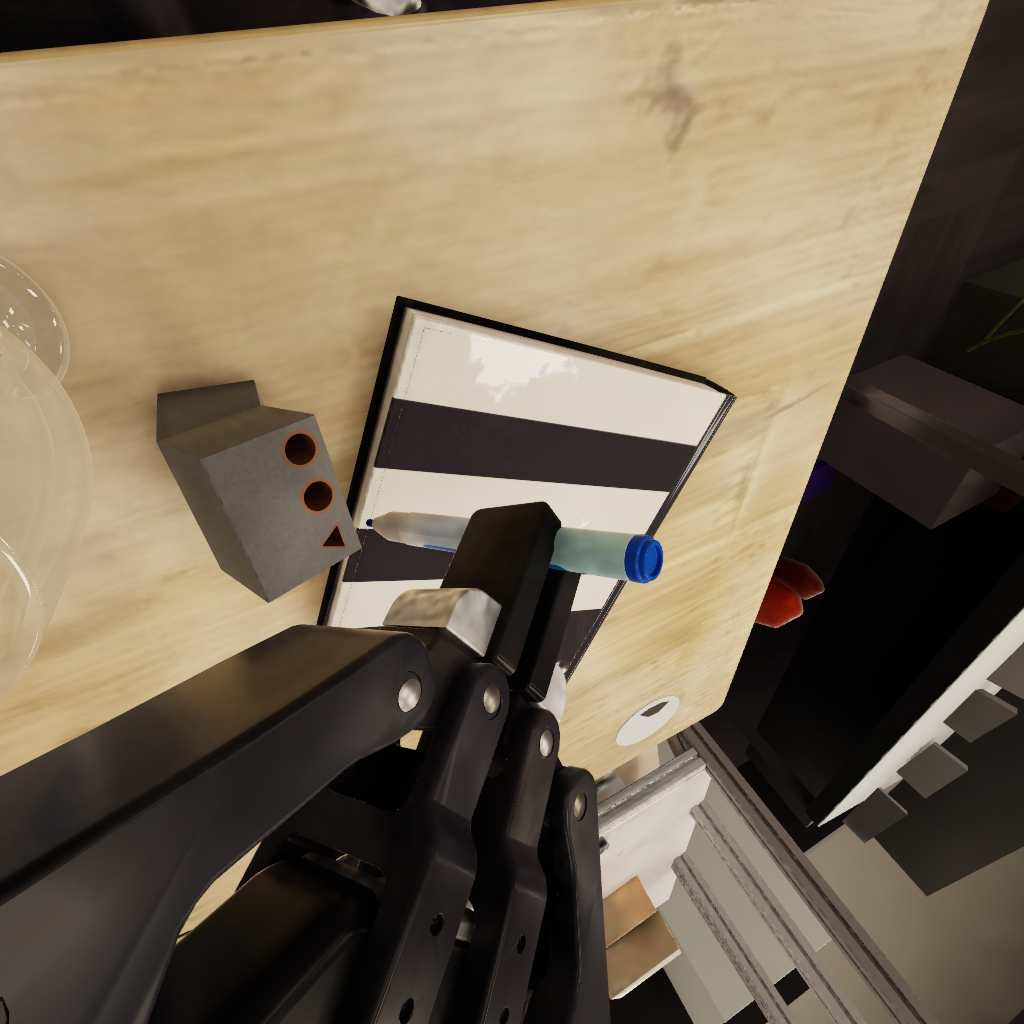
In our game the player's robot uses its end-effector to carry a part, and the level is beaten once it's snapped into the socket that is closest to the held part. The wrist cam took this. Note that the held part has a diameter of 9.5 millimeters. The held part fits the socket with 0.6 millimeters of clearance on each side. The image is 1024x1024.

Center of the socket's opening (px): (318, 496)
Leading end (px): (367, 522)
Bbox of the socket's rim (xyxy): [303, 481, 332, 511]
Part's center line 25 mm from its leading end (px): (418, 529)
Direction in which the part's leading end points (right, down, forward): [-0.75, -0.06, 0.66]
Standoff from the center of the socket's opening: 32 mm
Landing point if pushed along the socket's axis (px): (317, 503)

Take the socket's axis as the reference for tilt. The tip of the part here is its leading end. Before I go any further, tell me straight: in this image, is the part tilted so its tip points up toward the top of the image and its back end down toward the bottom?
No
